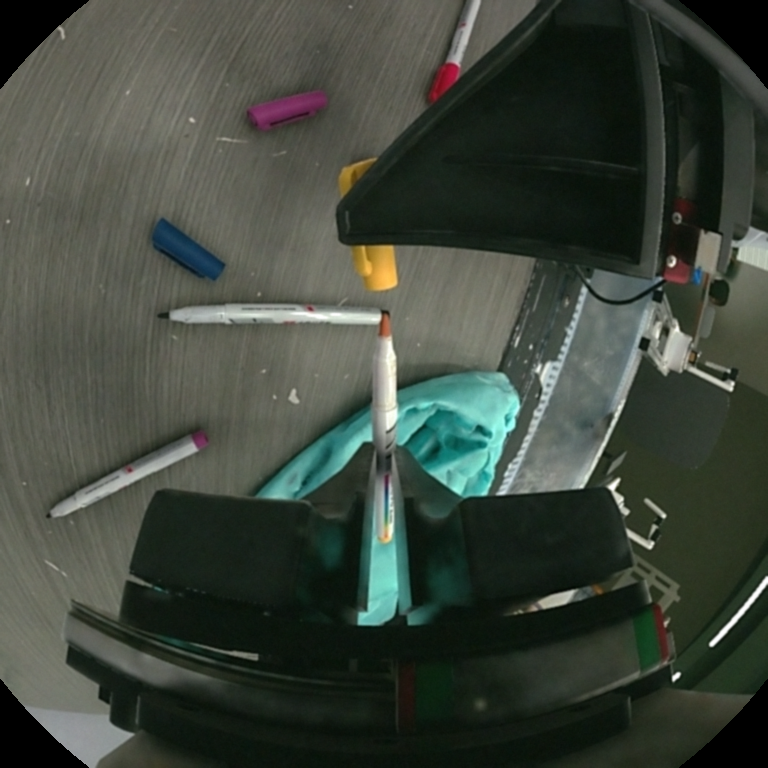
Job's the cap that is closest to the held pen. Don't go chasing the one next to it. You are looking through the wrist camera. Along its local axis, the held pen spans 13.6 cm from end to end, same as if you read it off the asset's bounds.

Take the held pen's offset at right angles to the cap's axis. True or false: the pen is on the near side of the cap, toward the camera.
True
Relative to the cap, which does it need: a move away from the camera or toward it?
away
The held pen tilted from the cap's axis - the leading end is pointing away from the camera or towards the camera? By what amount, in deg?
Towards, 2°
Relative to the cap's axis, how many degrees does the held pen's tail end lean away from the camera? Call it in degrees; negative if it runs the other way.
2
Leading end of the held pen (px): [384, 314]
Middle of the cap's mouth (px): [380, 285]
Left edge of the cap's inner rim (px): [367, 287]
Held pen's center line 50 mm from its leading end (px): [384, 430]
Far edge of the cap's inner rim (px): [380, 282]
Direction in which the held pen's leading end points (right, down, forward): [0.00, -0.83, -0.56]
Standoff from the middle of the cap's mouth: 8.5 mm
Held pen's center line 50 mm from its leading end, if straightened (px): [401, 431]
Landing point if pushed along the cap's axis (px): [380, 289]
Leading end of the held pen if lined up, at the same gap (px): [384, 309]
